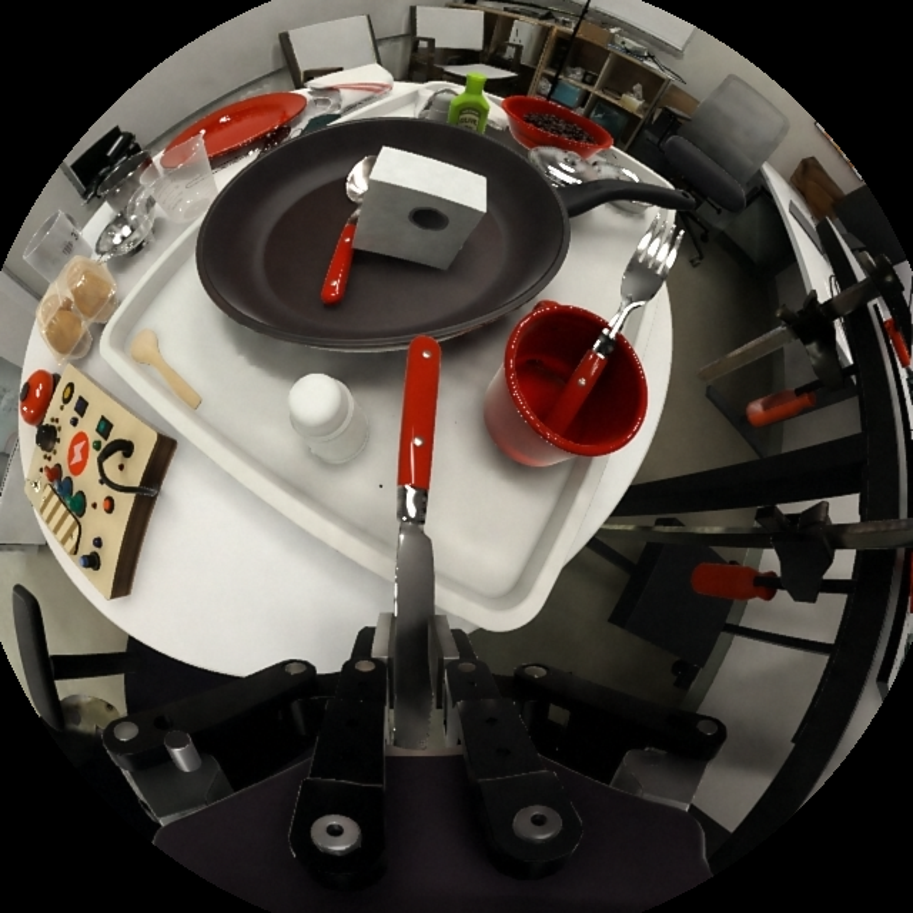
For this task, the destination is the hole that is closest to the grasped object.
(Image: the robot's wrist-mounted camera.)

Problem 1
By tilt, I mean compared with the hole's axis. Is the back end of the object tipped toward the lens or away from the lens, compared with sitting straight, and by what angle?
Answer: Toward the lens, 15°

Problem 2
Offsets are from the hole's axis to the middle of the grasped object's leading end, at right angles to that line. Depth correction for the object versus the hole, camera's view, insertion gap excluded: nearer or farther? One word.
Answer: farther

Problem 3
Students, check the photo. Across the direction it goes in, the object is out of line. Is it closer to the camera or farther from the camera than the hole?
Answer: Closer

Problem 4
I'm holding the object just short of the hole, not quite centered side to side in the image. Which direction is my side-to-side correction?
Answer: Leftward.

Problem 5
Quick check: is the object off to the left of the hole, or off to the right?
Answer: It's off to the right.

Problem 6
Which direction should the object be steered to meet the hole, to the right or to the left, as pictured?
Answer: It should be steered to the left.
